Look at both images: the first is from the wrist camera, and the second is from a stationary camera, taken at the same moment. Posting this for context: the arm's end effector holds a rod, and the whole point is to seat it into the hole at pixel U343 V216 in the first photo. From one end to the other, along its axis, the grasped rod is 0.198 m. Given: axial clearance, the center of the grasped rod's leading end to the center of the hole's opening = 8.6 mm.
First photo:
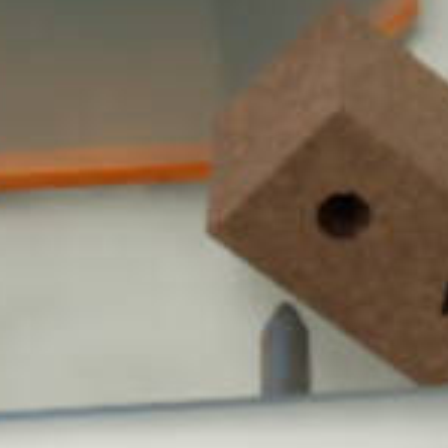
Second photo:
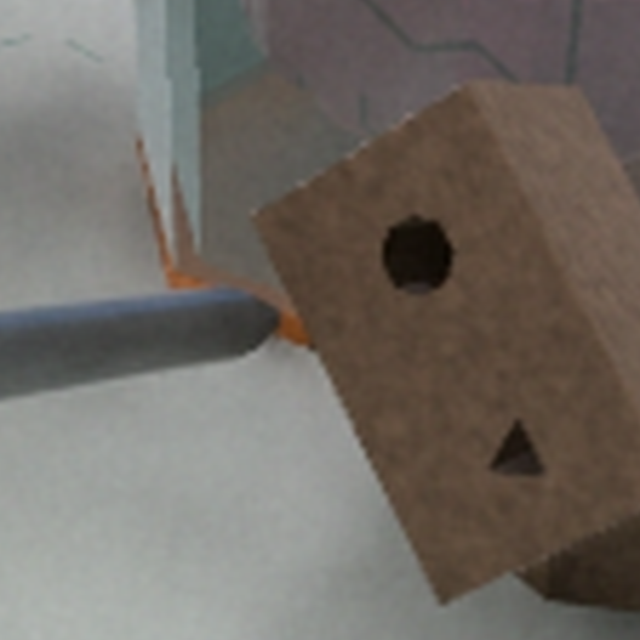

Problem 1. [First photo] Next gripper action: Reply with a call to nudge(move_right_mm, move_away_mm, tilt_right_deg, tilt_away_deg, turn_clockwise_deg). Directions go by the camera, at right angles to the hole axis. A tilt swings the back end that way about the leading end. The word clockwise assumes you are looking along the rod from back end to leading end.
nudge(7.5, -8.0, -1, 2, 0)
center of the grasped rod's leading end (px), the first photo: [285, 308]
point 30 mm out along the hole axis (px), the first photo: [347, 361]
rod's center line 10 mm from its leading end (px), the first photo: [285, 354]
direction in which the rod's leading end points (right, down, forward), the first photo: [-0.03, -0.39, 0.92]
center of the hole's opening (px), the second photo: [417, 255]
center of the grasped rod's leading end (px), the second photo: [273, 317]
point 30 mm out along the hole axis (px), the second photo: [233, 286]
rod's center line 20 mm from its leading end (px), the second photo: [139, 336]
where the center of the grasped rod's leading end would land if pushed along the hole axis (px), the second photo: [322, 307]
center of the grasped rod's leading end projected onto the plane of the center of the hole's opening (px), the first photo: [285, 268]
